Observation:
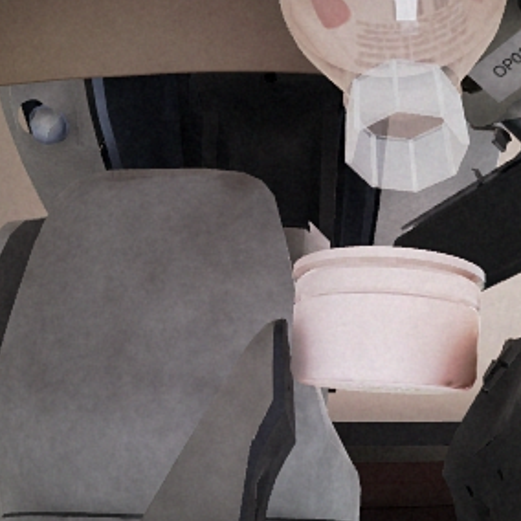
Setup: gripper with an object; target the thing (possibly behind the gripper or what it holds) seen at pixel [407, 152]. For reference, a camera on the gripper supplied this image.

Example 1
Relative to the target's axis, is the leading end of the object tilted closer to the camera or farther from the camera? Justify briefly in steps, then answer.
If it were straight, the object would be seen about 59° from end-on
It's seen about 75° from end-on
Its tail end leans 75 - 59 = 16° farther from the camera, so its leading end points closer to the camera
Final answer: Closer
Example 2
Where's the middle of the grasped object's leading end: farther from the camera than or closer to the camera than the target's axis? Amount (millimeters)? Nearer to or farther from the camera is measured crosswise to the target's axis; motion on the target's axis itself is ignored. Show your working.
Leading end at (389,275), target at (407,152)
Gap along the axis ≈ 33.9 mm
Pushed straight on, it lands at (382,137)
Its miss has a component of 15.9 px closer to the camera
Scale that way ≈ 3.24 px/mm
Offset = 15.9 / 3.24 = 4.9 mm
Final answer: 4.9 mm closer
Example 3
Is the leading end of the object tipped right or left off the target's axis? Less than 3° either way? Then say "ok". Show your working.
Leading end at (389,275)
10 mm back along its center line: (386,331)
If it were straight, that would be at (392,326)
The difference has a component of 6.4 px left
At about 5.91 px/mm, that's 6.4 / 5.91 = 1.1 mm
Its tail end leans asin(1.1 / 10) = 6° that way, so its leading end points right
Final answer: Right
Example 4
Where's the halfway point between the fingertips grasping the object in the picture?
(385,322)
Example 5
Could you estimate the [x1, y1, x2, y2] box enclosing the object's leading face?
[294, 246, 484, 296]
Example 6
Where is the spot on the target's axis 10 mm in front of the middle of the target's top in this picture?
(410,187)
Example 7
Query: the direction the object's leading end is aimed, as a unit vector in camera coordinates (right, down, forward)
[0.05, -0.96, 0.28]
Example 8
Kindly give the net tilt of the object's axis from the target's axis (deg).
17
